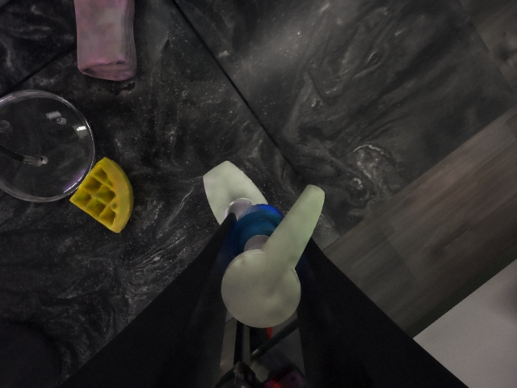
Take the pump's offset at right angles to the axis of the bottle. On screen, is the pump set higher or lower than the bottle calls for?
lower
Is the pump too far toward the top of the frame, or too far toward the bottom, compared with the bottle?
Too far toward the bottom
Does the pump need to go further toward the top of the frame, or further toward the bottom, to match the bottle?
Further toward the top
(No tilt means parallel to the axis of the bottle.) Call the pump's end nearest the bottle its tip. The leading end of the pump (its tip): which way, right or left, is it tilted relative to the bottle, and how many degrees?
Right, 4°
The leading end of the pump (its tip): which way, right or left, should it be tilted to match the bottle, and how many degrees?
Left, 4°
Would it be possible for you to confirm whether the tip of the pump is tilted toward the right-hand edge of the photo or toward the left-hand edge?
It is tilted toward the right-hand edge.
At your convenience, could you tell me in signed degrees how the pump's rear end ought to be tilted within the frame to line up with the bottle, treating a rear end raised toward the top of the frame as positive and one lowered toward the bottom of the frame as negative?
+3°
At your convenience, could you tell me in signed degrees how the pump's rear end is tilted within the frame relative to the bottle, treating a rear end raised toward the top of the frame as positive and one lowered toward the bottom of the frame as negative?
-3°
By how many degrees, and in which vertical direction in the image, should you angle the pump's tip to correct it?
3° down
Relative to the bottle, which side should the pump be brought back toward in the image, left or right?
Left
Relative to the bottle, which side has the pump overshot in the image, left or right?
Right
